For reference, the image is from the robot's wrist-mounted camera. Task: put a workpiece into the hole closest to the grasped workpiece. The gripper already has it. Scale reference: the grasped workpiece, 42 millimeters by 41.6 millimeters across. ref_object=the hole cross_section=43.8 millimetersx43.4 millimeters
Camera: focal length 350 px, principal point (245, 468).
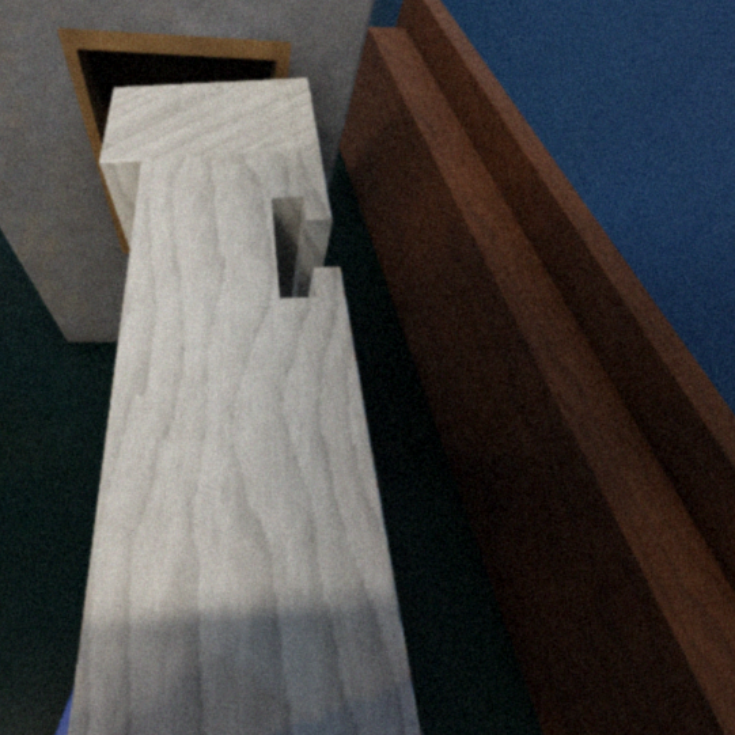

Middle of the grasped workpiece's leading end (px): (219, 190)
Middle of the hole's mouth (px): (188, 171)
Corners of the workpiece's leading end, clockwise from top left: (113, 86), (308, 77), (289, 258), (162, 264)
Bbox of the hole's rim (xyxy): [76, 49, 276, 248]
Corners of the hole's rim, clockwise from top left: (76, 49), (276, 60), (259, 248), (128, 245)
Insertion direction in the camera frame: [-0.04, -0.93, 0.37]
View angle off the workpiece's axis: 30°
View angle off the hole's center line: 28°
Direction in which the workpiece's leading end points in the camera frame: [-0.03, -0.93, 0.36]
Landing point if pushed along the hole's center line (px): (219, 171)
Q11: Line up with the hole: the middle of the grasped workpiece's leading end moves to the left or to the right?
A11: Left
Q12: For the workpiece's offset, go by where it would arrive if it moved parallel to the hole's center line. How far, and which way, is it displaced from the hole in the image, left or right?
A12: 9 mm right
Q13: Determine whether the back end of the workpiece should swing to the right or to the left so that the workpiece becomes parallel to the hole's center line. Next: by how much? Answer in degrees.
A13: 0°
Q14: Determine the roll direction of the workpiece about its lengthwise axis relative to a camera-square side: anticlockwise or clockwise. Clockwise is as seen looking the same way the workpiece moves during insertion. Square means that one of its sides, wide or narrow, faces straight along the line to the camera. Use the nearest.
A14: Anticlockwise
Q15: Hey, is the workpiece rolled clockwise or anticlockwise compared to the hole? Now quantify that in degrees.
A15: Anticlockwise, 4°
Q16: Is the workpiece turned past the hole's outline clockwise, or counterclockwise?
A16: counterclockwise
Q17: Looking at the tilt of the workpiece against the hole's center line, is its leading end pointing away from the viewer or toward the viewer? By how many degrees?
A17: Toward, 1°
